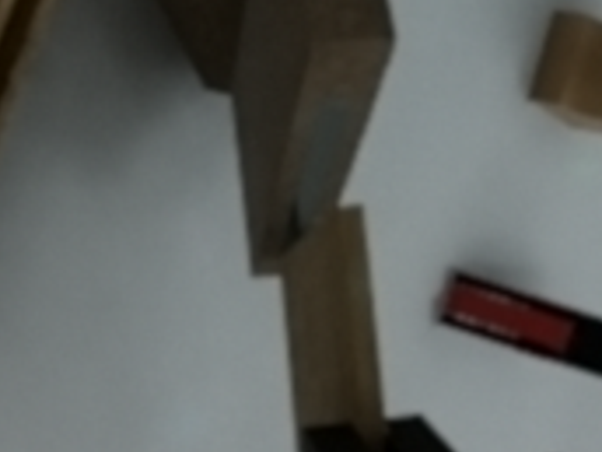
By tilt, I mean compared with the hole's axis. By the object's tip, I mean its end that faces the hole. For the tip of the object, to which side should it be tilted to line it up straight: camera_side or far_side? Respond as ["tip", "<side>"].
["tip", "far_side"]
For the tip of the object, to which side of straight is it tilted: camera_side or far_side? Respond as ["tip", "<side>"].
["tip", "camera_side"]
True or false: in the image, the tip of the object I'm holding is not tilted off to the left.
True
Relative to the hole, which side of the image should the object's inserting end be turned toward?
Left
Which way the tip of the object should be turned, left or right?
It should be turned to the left.
